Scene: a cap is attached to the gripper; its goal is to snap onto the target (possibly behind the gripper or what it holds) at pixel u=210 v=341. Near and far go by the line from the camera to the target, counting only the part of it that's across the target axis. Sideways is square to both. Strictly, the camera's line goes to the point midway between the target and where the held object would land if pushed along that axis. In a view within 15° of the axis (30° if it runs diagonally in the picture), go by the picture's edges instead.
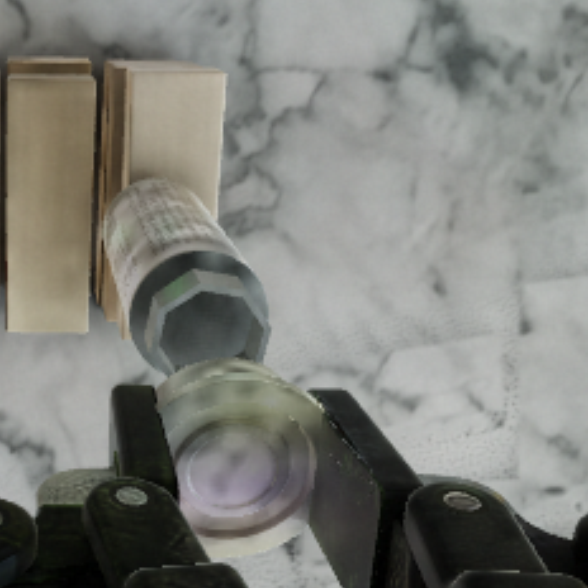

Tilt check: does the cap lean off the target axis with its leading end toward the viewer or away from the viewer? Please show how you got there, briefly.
If it were straight, the cap would be seen about 28° from end-on
It's seen about 35° from end-on
Its rear end leans 35 - 28 = 7° away from the viewer, so its leading end points toward the viewer
Answer: Toward
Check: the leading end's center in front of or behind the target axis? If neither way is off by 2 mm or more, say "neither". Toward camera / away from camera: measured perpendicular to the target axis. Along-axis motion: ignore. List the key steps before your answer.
Leading end at (219, 428), target at (210, 341)
Gap along the axis ≈ 23.5 mm
Pushed straight on, it lands at (196, 375)
Its miss has a component of 26.4 px away from the viewer
Scale that way ≈ 4.74 px/mm
Offset = 26.4 / 4.74 = 5.6 mm
Answer: Behind
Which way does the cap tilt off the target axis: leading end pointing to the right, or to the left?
Right
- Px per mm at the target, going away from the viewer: 4.8
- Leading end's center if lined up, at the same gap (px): (235, 389)
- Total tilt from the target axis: 8 deg
